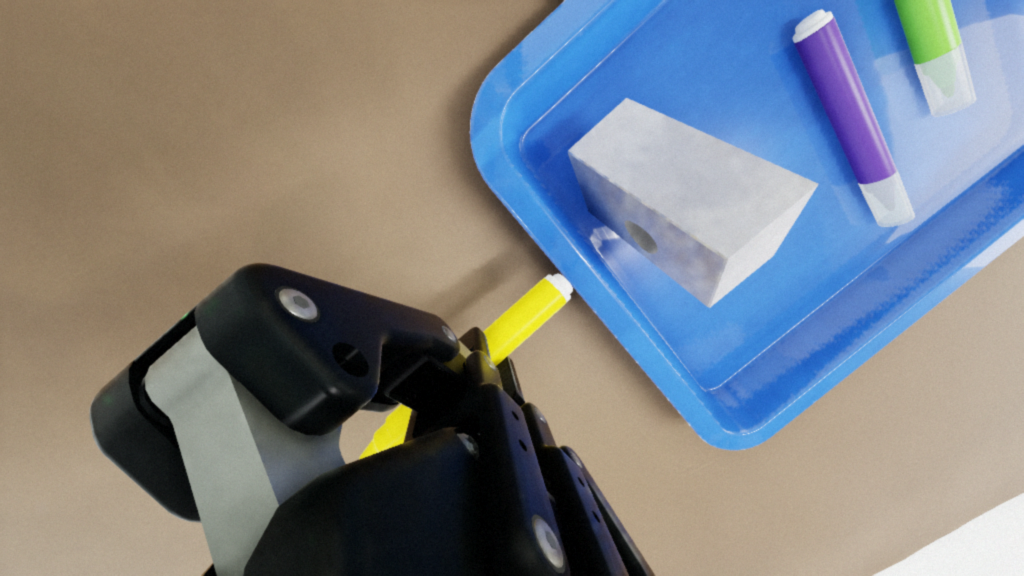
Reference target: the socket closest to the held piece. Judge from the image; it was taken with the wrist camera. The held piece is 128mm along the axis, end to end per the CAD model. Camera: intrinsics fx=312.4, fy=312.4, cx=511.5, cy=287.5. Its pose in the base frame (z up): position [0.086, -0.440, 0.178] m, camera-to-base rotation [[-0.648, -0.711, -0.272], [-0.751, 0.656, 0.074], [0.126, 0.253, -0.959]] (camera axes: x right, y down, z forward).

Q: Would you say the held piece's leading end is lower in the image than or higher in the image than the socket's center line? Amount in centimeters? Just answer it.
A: Higher, 0.69 cm
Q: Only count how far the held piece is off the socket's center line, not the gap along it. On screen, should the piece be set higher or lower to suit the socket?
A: lower
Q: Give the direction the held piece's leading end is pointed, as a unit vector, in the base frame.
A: [-0.03, -0.99, -0.12]
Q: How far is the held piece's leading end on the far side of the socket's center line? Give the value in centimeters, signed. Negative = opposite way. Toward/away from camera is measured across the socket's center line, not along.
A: -0.05
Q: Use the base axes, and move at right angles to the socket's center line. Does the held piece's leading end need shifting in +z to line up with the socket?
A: Yes
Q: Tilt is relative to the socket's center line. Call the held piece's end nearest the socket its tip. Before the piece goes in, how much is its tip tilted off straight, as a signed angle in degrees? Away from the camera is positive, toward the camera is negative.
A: +7°
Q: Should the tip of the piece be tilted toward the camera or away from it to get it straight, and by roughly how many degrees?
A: Toward the camera, 7°
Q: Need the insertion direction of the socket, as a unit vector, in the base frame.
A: [0.00, -1.00, 0.00]
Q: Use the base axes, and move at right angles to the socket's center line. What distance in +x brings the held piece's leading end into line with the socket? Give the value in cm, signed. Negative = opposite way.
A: -0.66
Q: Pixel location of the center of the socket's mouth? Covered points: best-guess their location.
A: (641,237)
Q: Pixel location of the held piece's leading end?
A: (566,281)
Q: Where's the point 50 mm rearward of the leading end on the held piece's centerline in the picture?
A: (483,354)
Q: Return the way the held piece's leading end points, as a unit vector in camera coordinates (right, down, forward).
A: [0.75, -0.66, 0.05]
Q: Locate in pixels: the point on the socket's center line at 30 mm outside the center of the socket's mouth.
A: (589,281)
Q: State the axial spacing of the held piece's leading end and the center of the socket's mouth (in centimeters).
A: 3.77 cm
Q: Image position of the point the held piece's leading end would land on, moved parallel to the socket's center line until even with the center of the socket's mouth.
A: (630,226)
